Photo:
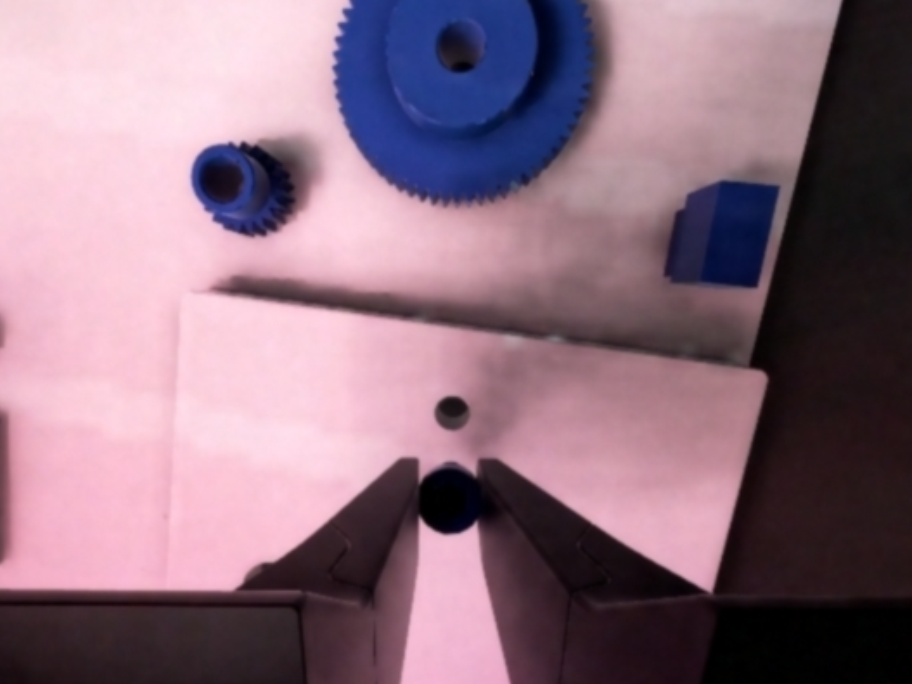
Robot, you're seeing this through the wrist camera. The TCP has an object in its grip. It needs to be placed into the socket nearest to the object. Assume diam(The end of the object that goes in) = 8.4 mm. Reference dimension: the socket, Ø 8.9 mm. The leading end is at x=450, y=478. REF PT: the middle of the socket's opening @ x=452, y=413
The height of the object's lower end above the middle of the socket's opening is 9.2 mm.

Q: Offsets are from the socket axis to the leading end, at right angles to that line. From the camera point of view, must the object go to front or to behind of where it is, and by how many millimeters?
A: To front, 14 mm
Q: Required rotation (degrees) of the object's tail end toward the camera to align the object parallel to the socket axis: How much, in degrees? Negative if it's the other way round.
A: -12
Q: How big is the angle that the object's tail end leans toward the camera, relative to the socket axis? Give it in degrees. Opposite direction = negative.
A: 12
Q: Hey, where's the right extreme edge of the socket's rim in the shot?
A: x=469, y=414
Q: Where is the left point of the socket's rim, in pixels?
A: x=435, y=412
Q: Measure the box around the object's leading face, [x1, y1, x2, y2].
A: [434, 461, 467, 494]
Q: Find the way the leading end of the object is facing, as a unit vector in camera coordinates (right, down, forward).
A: [0.07, 0.04, 1.00]
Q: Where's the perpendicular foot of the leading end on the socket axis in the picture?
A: x=451, y=422
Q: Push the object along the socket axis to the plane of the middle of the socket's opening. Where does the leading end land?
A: x=451, y=465
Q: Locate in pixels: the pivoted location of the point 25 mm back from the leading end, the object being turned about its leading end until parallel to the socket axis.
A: x=448, y=522
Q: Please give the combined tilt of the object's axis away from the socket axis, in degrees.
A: 12°
